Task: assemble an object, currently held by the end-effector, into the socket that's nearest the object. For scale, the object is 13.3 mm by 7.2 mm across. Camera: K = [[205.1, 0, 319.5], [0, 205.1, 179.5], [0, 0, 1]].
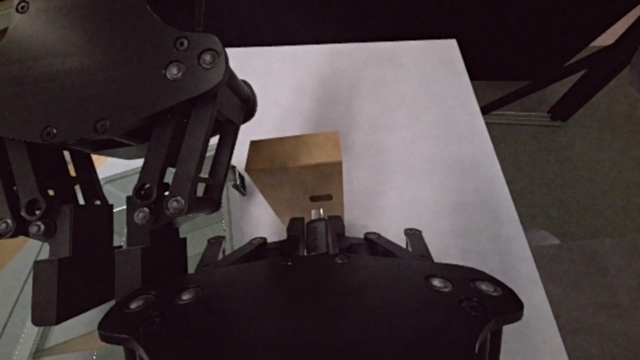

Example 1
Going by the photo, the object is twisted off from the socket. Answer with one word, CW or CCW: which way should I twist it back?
CW
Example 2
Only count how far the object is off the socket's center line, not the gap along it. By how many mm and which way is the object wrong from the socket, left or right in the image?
2.7 mm left
